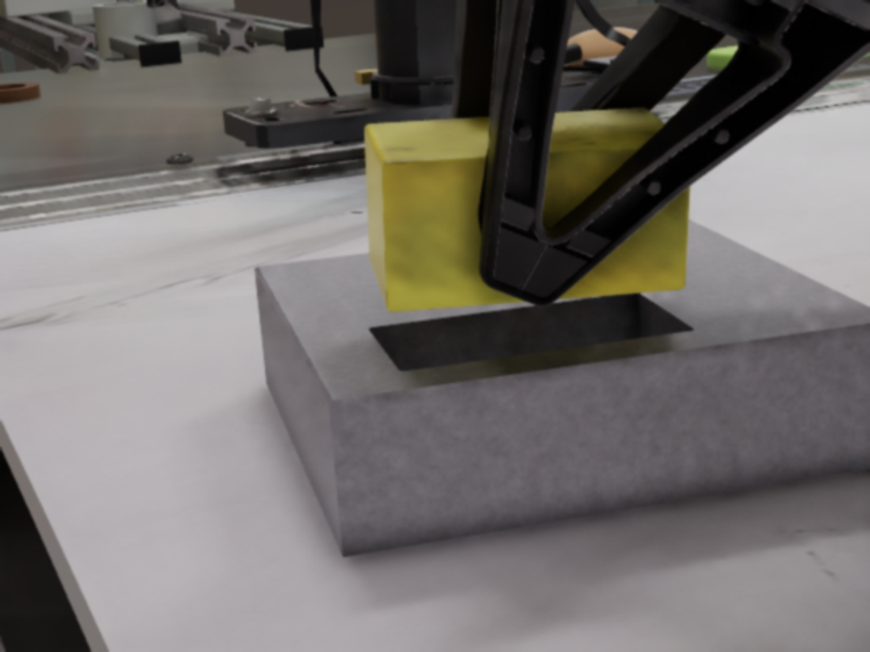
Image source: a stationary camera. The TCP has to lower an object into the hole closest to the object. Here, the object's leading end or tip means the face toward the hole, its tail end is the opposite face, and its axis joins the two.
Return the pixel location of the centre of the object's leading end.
[522, 275]

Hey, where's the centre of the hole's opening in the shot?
[527, 329]

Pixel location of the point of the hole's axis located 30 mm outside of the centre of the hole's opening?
[519, 180]

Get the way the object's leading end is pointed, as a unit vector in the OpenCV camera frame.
[0.02, 0.92, 0.38]

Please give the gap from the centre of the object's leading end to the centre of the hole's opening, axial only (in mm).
10.3 mm

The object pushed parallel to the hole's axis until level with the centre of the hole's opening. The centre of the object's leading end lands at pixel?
[525, 325]

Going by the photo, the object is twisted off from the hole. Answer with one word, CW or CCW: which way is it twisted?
CW

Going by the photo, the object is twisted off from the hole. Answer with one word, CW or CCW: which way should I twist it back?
CCW

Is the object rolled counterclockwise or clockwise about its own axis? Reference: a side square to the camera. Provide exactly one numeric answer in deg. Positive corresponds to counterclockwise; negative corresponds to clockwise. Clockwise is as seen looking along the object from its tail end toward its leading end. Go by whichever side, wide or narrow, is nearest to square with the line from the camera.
+12

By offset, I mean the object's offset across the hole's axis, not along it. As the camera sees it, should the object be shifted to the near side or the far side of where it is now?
the near side

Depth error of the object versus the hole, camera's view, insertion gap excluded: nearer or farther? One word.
farther

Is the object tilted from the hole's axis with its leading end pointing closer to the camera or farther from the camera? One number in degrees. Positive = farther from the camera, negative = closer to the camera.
+5

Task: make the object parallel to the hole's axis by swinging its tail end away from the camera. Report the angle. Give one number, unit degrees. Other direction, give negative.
+5
